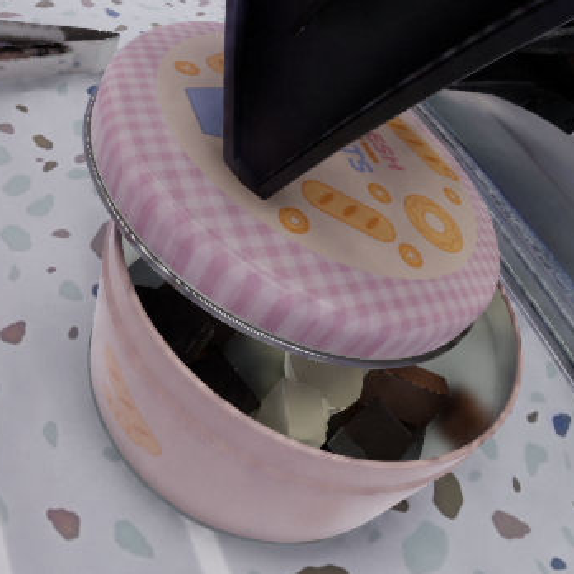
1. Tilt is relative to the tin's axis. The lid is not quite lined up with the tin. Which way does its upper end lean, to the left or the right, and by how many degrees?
To the right, 4.5°

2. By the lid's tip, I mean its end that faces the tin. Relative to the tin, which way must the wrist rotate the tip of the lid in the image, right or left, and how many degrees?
Right, 4.5 degrees

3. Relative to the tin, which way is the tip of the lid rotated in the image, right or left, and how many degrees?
Left, 4.5 degrees

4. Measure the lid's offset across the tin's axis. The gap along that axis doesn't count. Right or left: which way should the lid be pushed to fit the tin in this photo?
It should be pushed to the right.

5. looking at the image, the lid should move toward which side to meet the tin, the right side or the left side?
the right side

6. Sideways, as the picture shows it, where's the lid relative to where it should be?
Too far left

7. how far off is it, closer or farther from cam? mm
farther, 16 mm

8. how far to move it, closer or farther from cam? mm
closer, 16 mm

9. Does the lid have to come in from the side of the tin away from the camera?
Yes
